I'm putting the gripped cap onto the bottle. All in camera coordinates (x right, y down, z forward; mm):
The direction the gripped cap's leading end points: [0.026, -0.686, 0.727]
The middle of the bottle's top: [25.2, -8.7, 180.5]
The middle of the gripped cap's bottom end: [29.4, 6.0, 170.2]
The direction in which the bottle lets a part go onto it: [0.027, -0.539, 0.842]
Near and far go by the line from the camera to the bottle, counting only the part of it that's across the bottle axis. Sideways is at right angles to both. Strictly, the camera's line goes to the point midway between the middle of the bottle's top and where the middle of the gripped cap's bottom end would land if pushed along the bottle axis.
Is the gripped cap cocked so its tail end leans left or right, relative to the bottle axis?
left
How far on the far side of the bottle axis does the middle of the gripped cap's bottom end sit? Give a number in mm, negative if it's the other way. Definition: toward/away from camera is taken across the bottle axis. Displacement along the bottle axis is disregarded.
7.8
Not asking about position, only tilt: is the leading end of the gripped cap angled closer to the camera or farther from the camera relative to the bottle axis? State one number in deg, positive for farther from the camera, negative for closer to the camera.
-10
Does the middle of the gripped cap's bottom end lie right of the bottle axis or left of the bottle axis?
right
